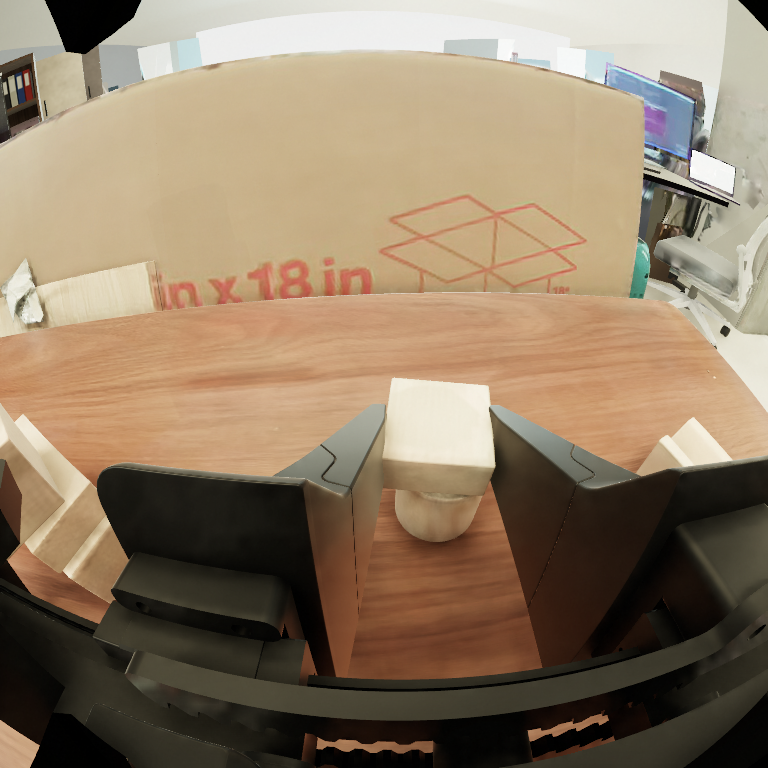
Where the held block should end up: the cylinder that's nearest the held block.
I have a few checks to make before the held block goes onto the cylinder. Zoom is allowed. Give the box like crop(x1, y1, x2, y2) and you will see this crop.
crop(330, 350, 530, 550)
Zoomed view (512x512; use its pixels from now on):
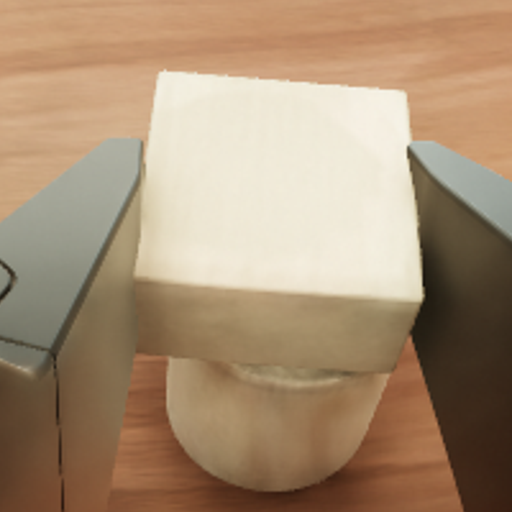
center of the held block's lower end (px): (267, 258)
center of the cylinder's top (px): (296, 276)
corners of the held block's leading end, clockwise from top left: (157, 154), (385, 173), (394, 376), (128, 354)
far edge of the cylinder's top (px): (312, 186)
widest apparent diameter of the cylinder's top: 247 px
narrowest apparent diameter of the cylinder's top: 196 px
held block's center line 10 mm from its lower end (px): (277, 204)
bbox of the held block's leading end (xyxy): [128, 154, 394, 376]
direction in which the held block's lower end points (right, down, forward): [0.00, 0.72, 0.70]
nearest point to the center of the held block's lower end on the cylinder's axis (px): (298, 266)
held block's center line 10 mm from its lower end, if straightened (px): (277, 202)
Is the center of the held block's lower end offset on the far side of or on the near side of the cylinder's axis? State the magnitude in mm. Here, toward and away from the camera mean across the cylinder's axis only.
far side, 0.3 mm
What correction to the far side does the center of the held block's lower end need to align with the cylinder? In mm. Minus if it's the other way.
-0.3
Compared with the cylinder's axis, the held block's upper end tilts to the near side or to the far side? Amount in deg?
near side, 1°
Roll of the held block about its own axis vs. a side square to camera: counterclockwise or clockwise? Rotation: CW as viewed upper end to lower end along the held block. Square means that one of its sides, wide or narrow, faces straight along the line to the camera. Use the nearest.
counterclockwise
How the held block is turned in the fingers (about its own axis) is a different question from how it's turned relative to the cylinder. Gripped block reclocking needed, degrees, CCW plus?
+6°
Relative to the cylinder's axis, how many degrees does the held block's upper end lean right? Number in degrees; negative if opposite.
0
